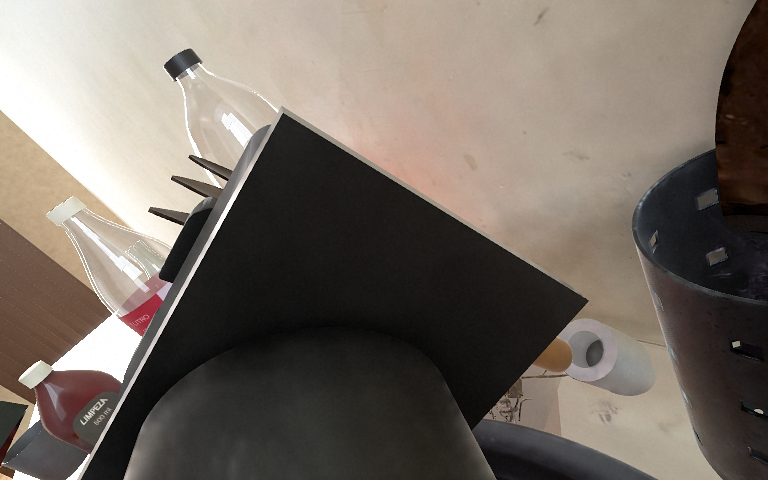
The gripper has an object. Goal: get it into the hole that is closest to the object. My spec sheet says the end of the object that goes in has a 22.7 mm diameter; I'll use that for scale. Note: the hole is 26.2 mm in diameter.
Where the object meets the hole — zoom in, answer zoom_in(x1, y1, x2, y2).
zoom_in(490, 280, 620, 410)
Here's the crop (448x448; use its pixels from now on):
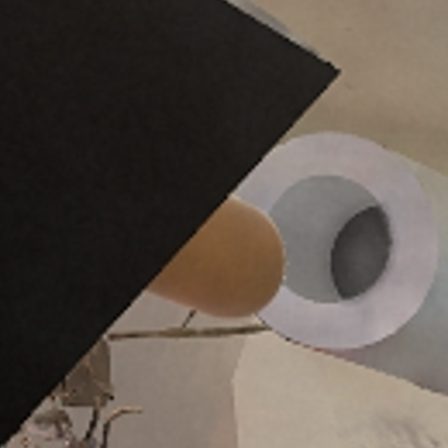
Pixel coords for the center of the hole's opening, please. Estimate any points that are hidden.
(325, 238)
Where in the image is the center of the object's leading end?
(238, 263)
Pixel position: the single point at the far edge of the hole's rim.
(266, 216)
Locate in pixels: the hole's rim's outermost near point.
(389, 261)
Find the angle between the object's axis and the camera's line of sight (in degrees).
34
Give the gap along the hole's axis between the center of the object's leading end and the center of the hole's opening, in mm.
33.5
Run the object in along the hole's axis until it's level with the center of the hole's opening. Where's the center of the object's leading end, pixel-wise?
(331, 298)
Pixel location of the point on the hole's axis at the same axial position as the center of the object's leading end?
(233, 200)
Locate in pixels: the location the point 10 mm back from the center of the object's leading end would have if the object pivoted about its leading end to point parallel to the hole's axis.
(207, 252)
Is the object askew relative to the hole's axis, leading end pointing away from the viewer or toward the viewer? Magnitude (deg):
2° toward
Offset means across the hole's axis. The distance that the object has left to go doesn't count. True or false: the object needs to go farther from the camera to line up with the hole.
True
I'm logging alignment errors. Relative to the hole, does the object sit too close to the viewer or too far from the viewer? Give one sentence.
It sits too close to the viewer.
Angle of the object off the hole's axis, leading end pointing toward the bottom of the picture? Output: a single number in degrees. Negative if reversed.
2
